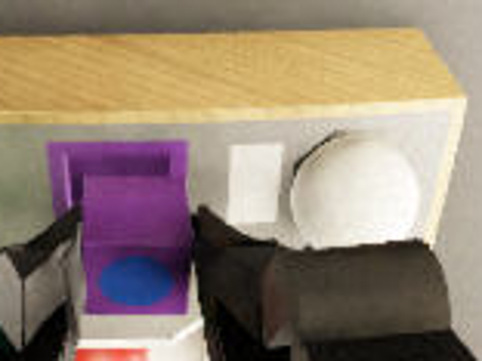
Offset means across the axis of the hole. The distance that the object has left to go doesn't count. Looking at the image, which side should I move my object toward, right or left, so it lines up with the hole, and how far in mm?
Left, 3.7 mm
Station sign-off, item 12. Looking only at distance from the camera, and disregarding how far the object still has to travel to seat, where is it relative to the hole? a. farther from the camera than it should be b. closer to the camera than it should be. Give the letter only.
b
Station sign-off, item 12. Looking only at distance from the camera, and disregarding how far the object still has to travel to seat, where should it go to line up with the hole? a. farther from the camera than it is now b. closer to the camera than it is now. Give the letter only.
a
